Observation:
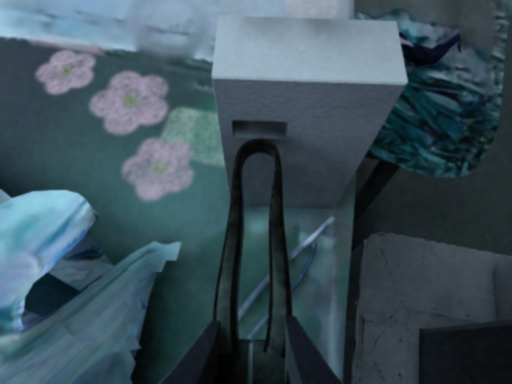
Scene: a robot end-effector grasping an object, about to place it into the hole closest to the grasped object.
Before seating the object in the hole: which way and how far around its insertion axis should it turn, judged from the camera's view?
clockwise 7°
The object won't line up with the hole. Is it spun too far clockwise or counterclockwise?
It's spun 7° too far counterclockwise.
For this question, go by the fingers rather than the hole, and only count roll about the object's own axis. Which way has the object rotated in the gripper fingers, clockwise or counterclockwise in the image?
Counterclockwise
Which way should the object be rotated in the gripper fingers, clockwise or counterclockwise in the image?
Clockwise
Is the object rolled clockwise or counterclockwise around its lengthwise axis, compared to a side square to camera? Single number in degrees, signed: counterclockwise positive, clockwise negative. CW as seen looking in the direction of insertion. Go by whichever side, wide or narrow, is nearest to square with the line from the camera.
+7
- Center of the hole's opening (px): [259, 129]
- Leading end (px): [259, 143]
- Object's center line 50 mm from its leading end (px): [254, 275]
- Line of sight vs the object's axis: 58°
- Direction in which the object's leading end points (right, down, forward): [0.03, -0.91, 0.41]
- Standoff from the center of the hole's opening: 6 mm
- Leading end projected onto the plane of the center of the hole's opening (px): [259, 129]
